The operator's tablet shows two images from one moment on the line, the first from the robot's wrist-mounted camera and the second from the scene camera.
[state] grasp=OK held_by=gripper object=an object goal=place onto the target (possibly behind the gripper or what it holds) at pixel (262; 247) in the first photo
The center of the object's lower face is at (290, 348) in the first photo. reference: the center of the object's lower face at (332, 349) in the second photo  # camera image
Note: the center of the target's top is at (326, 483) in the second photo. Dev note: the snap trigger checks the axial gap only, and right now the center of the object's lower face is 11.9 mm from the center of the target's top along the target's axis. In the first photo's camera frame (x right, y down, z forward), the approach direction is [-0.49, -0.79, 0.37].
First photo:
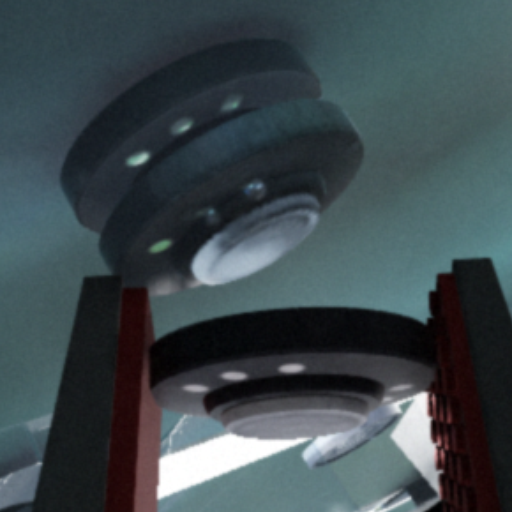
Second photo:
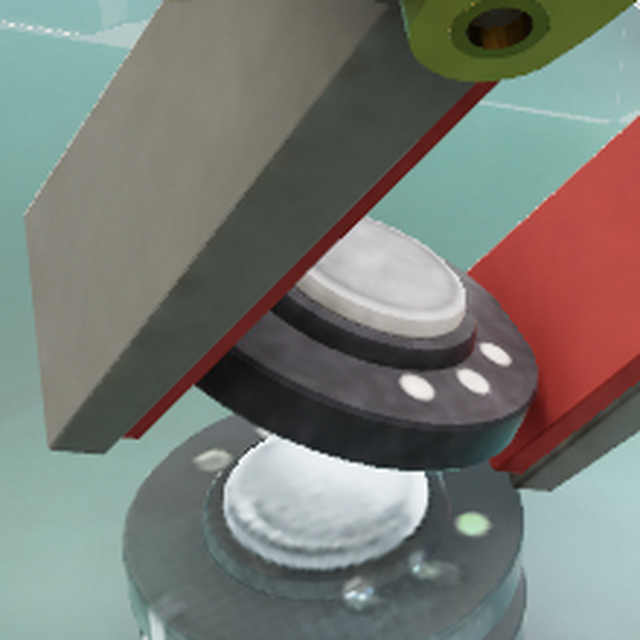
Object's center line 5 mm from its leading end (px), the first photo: (293, 387)
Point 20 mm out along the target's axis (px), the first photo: (343, 385)
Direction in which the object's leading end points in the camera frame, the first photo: [-0.06, -0.90, 0.42]
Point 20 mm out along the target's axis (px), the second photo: (317, 315)
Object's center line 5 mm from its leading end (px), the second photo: (354, 304)
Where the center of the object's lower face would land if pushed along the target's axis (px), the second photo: (337, 445)
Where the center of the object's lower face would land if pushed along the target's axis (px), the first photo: (245, 269)
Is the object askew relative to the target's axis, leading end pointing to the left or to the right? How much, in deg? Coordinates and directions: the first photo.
Right, 26 deg
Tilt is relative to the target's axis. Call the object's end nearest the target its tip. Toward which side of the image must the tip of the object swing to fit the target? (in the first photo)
Left
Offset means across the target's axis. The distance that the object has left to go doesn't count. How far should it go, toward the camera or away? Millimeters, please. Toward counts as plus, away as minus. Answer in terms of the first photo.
+4 mm
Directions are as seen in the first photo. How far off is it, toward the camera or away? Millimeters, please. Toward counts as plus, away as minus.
-4 mm
